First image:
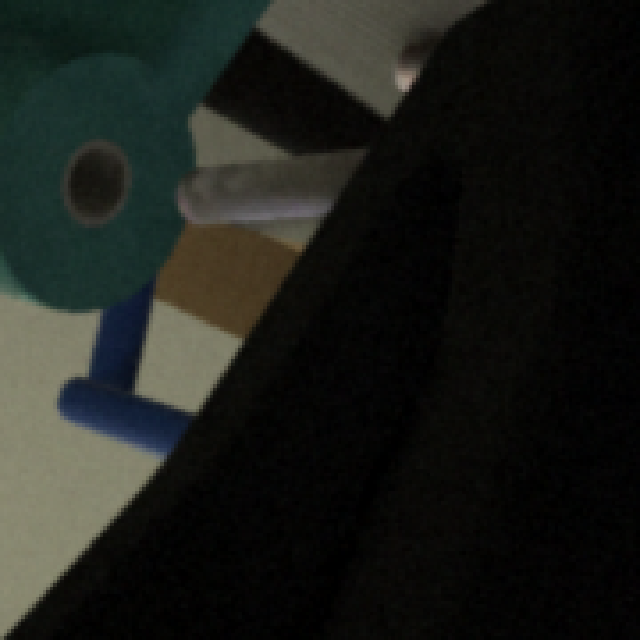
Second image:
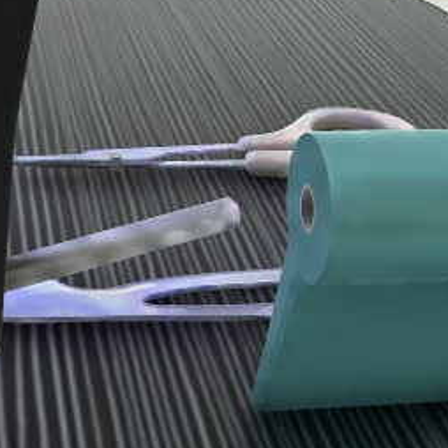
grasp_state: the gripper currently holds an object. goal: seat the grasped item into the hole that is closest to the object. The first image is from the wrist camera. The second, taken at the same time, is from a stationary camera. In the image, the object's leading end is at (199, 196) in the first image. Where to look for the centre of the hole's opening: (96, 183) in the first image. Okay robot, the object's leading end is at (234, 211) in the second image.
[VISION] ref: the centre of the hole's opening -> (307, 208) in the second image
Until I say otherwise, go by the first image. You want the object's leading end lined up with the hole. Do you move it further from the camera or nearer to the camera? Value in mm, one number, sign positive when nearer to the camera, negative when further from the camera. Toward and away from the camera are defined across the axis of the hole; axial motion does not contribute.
2.0

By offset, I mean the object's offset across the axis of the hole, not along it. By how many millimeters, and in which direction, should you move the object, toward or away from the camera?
2.0 mm toward the camera

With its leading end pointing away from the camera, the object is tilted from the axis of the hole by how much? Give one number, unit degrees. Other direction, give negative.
18.0

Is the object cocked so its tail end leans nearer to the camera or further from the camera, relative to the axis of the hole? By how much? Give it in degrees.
nearer, 18.0°

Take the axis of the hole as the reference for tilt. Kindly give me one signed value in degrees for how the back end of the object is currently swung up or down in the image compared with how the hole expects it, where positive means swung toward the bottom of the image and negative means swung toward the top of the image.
-7.8°

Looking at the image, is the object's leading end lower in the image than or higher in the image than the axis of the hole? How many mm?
higher, 0.7 mm

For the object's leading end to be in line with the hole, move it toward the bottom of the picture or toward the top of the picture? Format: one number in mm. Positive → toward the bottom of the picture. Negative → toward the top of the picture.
0.7

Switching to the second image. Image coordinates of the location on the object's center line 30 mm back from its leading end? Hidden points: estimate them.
(22, 271)

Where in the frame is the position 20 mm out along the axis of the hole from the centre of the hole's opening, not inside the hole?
(157, 212)

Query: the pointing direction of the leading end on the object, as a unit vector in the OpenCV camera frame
[0.87, -0.23, 0.43]

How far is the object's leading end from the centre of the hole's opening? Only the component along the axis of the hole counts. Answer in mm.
9.4 mm

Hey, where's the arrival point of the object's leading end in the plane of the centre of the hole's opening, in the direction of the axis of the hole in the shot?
(302, 209)

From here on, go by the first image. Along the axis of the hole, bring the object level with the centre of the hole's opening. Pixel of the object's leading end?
(119, 178)

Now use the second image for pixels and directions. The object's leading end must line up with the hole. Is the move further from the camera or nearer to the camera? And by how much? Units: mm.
nearer, 2.2 mm

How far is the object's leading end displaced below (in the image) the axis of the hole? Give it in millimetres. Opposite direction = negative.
0.2

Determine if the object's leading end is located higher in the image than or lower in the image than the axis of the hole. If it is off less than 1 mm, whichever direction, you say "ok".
ok
